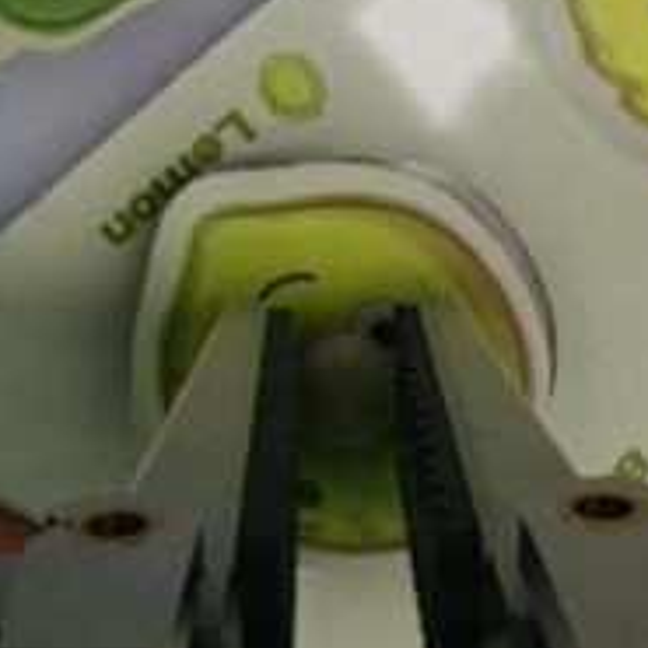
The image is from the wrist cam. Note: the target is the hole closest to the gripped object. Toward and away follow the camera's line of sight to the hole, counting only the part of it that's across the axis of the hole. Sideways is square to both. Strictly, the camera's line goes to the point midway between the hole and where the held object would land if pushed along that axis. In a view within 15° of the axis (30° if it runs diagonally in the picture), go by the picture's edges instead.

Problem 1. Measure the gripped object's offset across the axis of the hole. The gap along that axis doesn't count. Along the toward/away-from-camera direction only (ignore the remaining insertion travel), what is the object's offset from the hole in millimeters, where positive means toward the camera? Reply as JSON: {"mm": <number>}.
{"mm": 4.3}
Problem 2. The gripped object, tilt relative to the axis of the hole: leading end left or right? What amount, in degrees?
Right, 6 degrees
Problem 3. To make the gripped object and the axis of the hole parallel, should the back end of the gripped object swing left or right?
Right
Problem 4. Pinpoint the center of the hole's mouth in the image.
(369, 359)
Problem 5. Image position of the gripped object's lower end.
(342, 369)
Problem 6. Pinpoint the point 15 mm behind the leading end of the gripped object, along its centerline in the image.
(344, 407)
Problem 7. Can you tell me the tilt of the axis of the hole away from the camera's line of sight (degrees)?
16 degrees
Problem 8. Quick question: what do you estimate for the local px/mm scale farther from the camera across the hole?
7.4
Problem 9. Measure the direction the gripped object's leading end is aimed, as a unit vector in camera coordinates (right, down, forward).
[-0.08, -0.11, 0.99]
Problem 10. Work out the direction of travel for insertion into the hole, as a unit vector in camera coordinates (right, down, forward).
[-0.19, -0.08, 0.98]
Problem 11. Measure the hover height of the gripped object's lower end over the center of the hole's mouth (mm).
12.5 mm
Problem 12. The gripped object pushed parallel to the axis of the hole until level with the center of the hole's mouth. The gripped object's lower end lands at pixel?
(329, 345)
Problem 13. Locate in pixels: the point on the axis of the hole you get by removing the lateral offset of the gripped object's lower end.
(385, 384)
